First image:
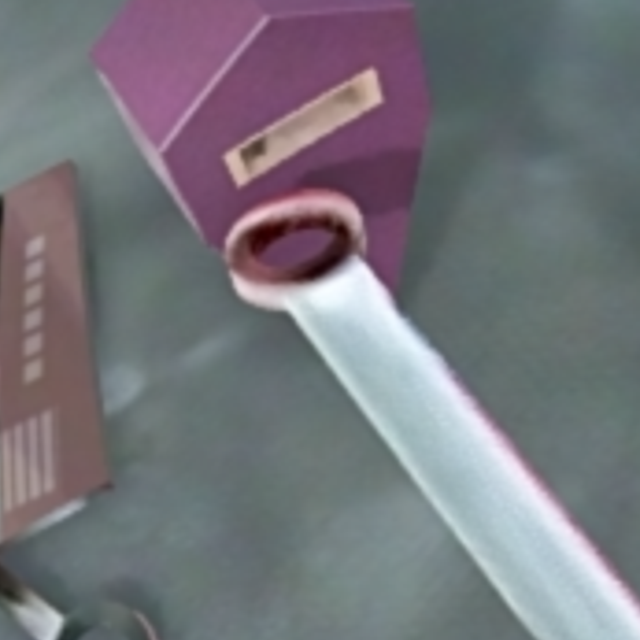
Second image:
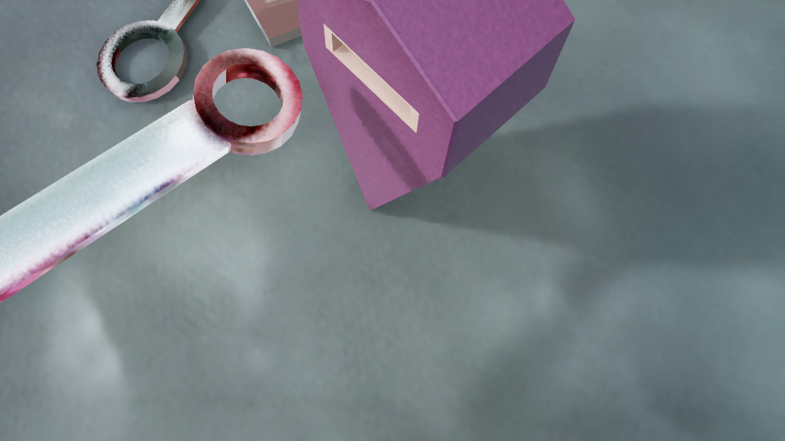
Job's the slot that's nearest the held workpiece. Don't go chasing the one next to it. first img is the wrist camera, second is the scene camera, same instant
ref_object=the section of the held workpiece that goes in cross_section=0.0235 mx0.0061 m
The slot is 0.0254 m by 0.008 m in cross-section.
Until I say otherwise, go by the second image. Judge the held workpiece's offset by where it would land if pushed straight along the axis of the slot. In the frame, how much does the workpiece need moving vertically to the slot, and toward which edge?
11.8 mm, toward the bottom edge
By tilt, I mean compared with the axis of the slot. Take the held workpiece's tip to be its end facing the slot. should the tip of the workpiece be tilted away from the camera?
no
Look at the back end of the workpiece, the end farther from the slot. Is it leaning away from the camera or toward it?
Toward it
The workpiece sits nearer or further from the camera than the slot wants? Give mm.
Further, 7.9 mm.
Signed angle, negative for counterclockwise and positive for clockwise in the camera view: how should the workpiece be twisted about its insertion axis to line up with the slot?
-7°
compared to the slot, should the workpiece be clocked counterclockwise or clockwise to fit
counterclockwise
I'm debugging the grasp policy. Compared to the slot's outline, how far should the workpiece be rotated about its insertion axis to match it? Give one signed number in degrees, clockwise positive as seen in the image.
-7°
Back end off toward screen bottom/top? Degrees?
Toward screen top, 4°
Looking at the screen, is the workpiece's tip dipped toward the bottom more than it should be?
Yes
